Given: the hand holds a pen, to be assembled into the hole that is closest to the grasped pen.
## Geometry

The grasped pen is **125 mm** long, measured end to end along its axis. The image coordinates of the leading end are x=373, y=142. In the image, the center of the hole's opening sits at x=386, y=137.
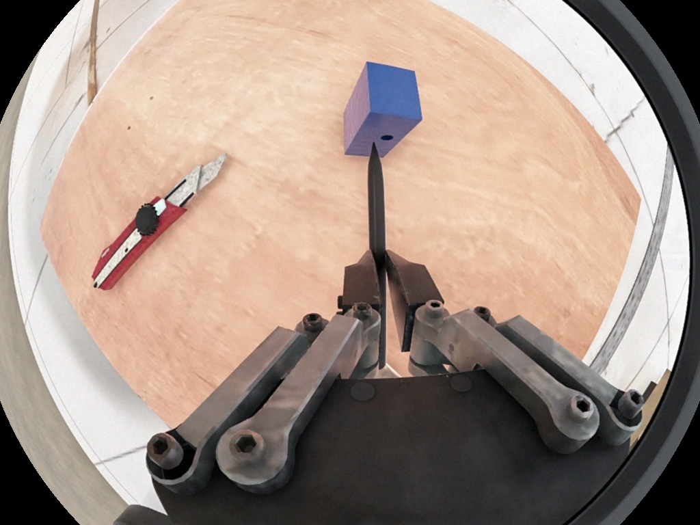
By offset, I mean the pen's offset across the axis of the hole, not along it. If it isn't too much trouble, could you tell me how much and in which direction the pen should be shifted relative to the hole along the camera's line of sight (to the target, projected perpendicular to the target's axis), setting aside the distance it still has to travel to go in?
4.2 mm away from the camera
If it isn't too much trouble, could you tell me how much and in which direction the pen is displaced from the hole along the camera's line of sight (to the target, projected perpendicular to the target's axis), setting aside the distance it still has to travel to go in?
4.2 mm toward the camera
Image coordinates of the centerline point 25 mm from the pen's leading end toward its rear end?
x=375, y=184
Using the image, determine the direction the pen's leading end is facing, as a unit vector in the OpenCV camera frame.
[-0.02, -1.00, -0.03]
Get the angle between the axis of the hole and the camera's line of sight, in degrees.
65
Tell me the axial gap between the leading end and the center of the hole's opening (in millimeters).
4.4
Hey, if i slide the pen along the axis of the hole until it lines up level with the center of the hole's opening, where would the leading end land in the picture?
x=373, y=135
